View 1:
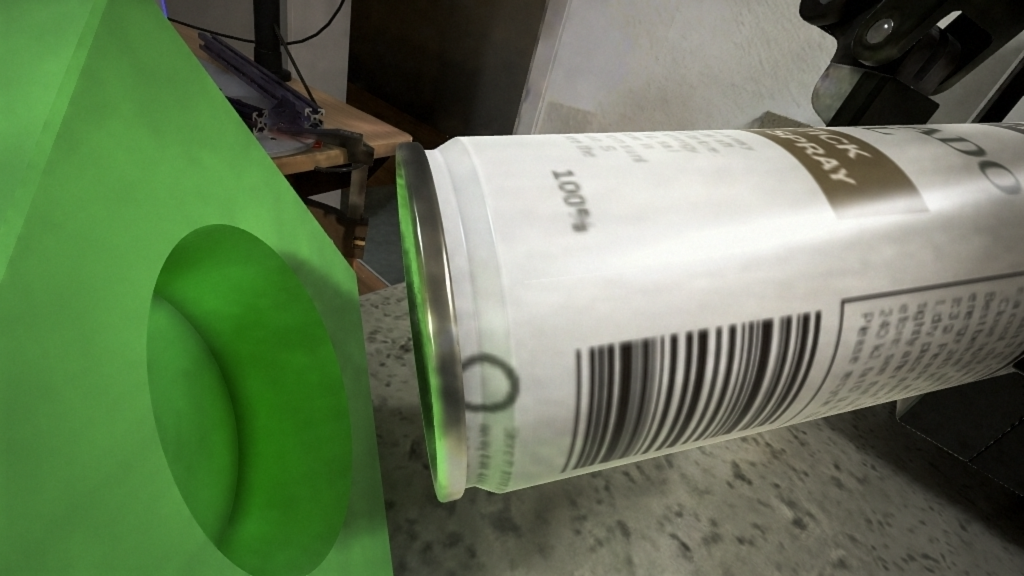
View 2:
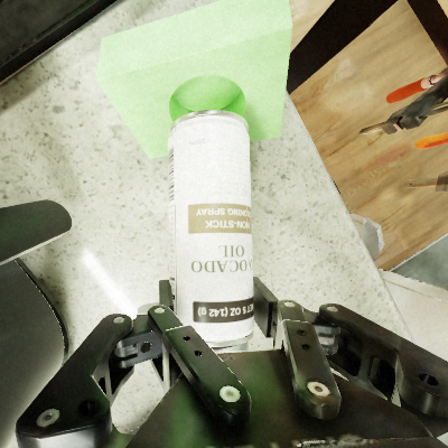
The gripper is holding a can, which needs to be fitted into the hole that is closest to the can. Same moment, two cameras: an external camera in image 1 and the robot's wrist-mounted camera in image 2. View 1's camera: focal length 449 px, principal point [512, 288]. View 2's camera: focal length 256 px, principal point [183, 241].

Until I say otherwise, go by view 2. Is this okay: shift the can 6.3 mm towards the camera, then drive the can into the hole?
Not yet. That move goes the wrong way. Tilt the can's rear end 15 deg towards the camera, pivoting on its leading end. Move the can 6.3 mm away from the camera. Then slide it straight in.
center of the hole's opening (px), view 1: [282, 388]
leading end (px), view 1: [414, 320]
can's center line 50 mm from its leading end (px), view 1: [698, 284]
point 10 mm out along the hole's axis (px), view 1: [345, 369]
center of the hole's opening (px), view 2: [206, 109]
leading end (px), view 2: [207, 131]
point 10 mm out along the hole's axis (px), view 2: [206, 121]
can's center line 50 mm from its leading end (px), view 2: [209, 207]
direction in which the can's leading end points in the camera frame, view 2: [-0.02, -1.00, 0.04]
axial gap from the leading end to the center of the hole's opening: 23.4 mm
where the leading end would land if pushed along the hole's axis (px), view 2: [207, 102]
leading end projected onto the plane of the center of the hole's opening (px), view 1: [260, 366]
